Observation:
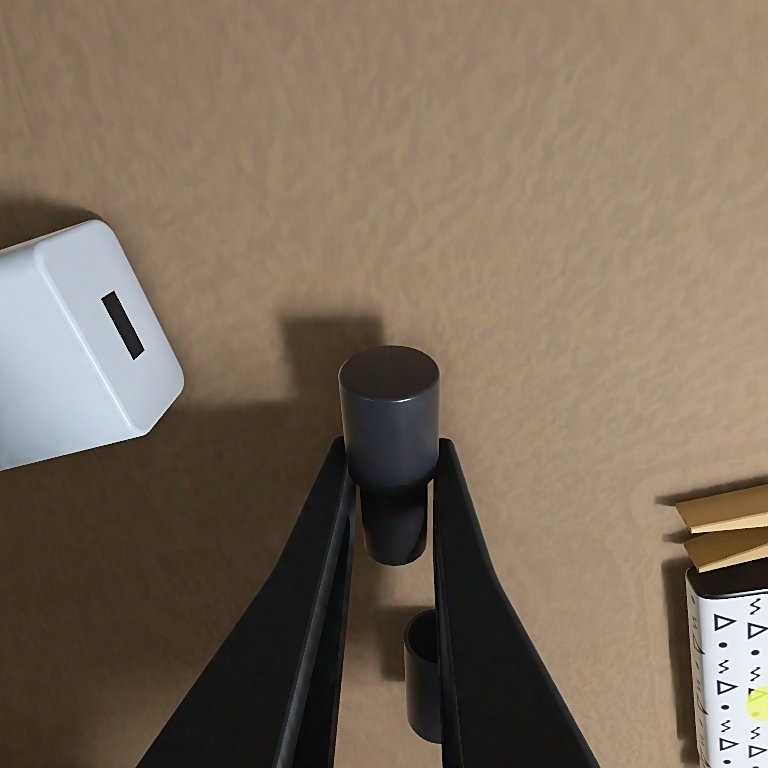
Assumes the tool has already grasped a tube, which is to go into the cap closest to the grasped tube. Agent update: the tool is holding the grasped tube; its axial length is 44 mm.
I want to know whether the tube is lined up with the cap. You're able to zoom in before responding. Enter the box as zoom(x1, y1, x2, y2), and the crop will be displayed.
zoom(130, 308, 590, 768)
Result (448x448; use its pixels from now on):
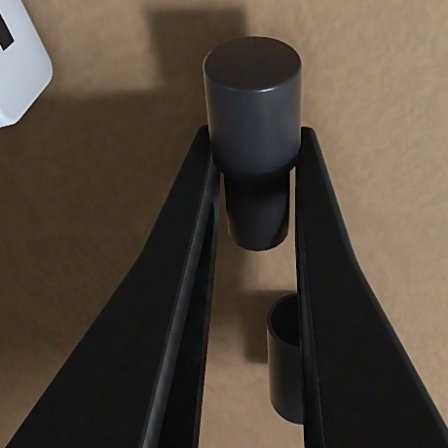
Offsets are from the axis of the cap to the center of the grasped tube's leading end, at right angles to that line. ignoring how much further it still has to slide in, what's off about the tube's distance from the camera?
it's too close
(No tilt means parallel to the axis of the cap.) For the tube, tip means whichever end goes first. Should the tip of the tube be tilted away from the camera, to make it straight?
No
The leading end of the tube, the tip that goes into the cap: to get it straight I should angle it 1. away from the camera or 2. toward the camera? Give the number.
2
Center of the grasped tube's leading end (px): [258, 225]
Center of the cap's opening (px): [301, 319]
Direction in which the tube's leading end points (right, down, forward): [0.04, 0.82, 0.57]
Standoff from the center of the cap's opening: 34.7 mm
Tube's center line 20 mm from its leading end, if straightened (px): [255, 150]
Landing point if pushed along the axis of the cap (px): [263, 334]
